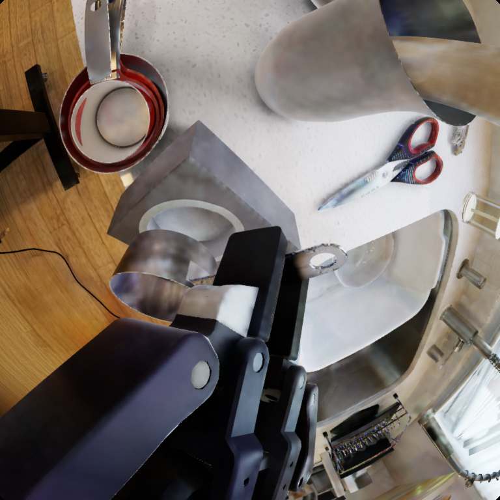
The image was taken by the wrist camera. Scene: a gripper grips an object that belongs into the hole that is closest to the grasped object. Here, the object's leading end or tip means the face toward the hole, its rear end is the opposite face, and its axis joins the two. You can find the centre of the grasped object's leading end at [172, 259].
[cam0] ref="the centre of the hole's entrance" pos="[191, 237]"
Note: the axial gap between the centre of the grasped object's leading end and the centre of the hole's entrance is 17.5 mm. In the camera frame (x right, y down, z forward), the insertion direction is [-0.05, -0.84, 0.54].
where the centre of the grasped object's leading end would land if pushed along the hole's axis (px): [176, 234]

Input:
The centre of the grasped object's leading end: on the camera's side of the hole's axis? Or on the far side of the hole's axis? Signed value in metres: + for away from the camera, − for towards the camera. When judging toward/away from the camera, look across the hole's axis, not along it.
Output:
-0.0008
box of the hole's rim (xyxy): [147, 206, 236, 260]
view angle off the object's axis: 57°

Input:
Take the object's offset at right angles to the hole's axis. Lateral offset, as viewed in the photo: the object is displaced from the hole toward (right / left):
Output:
Left

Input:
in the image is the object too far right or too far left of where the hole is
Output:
too far left
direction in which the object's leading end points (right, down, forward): [0.07, -0.78, 0.62]

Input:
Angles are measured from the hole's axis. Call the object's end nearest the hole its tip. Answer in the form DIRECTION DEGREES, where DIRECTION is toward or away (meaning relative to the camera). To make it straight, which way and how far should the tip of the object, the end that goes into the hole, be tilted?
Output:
toward 3

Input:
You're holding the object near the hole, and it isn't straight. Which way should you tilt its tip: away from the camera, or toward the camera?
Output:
toward

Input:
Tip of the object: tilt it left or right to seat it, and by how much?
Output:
Left by 8°

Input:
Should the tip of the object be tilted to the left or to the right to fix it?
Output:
The tip should be tilted to the left.
